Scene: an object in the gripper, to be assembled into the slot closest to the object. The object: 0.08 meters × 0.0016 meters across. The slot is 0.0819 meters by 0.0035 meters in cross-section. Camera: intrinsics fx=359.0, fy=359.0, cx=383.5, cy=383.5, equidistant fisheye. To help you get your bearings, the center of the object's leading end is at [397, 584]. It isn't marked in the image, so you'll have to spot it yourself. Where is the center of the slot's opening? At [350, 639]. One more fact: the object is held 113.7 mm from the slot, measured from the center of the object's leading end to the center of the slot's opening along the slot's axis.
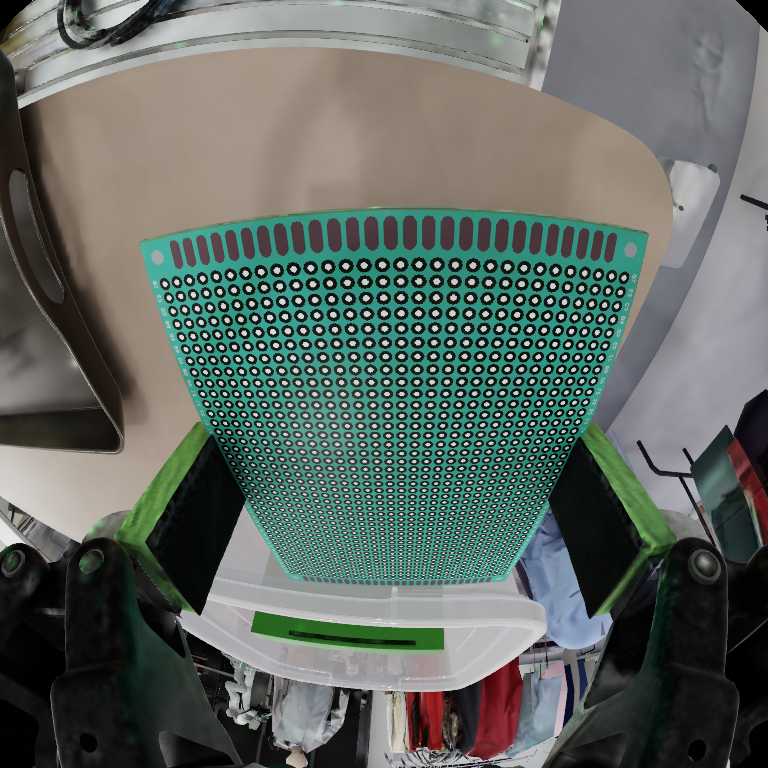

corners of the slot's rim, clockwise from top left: [289, 630], [415, 640], [415, 645], [288, 634]
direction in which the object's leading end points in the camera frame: [0.03, 0.80, 0.60]
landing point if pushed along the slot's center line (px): [394, 644]
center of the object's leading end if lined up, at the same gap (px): [321, 576]
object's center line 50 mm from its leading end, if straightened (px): [399, 513]
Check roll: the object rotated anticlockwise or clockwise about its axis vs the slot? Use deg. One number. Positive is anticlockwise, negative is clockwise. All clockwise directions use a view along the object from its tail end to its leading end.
1
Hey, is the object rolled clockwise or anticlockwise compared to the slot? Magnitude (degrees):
anticlockwise, 1°
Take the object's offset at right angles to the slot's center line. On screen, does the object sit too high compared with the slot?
No
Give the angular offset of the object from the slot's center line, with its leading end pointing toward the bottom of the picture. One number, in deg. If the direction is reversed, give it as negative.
0
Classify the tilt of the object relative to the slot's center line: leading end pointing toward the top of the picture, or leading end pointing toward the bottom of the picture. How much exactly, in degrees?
0°
